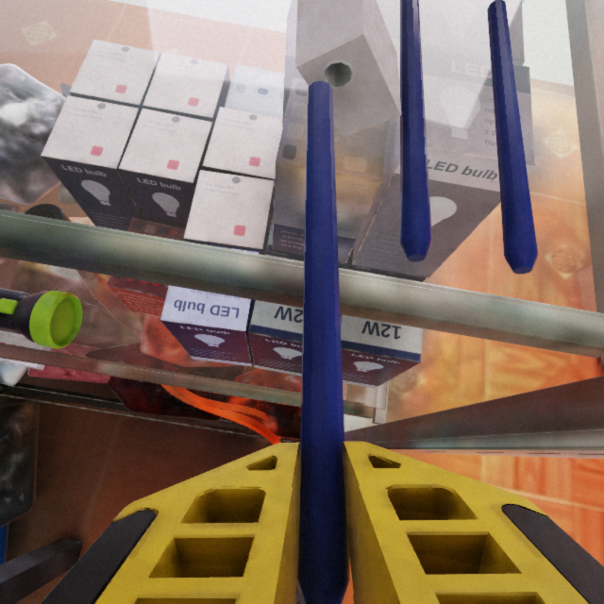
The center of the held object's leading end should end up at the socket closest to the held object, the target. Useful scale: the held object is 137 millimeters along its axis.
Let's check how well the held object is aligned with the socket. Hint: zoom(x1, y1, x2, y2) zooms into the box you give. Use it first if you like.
zoom(240, 20, 390, 170)
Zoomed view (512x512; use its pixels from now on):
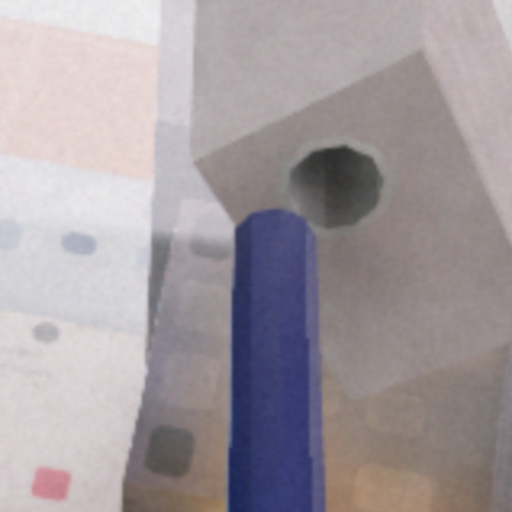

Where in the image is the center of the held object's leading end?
(273, 244)

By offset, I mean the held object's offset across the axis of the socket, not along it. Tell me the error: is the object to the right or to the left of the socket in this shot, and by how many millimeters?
To the left, 6 millimeters

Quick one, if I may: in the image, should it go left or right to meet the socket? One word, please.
right

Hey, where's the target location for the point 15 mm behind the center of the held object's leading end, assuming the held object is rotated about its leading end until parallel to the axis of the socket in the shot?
(272, 374)

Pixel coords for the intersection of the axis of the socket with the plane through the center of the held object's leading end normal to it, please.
(335, 273)

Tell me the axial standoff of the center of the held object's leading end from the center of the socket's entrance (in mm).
11

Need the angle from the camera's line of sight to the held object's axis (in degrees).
42.2

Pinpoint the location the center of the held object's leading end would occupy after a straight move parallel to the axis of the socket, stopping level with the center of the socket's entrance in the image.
(274, 157)

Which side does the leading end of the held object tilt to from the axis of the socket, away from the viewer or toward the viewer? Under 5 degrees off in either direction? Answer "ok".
ok

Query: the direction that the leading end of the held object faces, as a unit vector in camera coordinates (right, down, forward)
[0.01, -0.94, 0.35]

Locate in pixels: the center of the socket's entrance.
(334, 188)

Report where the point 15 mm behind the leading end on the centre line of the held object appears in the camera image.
(274, 371)

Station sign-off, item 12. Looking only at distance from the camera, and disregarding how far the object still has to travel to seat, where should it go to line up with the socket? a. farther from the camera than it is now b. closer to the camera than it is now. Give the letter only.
a

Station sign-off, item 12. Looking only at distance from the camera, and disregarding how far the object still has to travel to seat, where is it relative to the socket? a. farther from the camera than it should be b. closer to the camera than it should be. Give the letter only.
b

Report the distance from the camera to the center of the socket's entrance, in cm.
15.7 cm
